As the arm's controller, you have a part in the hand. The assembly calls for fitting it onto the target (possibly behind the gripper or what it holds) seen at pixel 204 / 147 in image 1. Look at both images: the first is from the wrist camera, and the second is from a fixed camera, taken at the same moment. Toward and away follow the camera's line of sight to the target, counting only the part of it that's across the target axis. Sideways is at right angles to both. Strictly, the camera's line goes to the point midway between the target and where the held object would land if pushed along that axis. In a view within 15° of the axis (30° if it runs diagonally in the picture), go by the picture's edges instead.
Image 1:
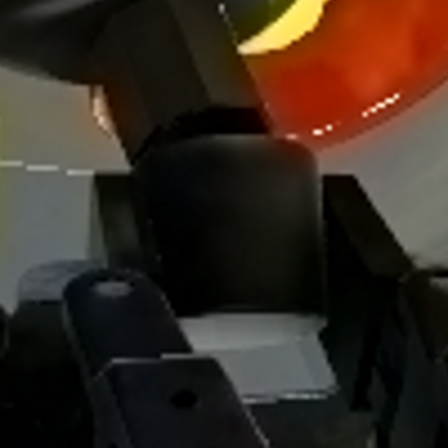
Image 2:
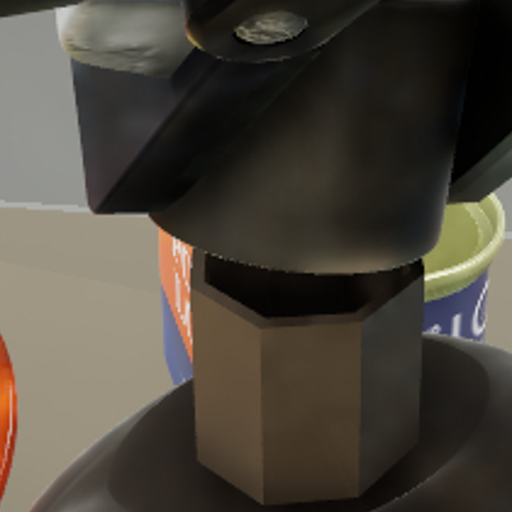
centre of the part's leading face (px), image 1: (224, 168)
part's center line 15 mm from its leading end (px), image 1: (228, 260)
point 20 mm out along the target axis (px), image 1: (246, 254)
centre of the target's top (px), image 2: (307, 248)
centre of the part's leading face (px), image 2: (293, 216)
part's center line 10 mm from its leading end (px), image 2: (309, 122)
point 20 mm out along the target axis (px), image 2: (305, 83)
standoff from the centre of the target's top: 5 mm
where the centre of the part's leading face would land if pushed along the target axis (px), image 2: (294, 255)
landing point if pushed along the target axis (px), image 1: (214, 142)

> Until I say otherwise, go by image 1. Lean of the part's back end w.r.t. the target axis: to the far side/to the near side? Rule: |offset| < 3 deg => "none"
far side

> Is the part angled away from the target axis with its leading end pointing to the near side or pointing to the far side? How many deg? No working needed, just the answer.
7 deg to the near side

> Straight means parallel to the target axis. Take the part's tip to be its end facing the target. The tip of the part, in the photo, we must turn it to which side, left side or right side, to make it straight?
left

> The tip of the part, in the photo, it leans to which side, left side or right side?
right

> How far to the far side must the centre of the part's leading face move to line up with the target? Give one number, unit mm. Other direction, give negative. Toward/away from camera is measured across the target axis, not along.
0

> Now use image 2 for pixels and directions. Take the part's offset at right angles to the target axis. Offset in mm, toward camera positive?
1 mm

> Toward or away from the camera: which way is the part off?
Toward the camera
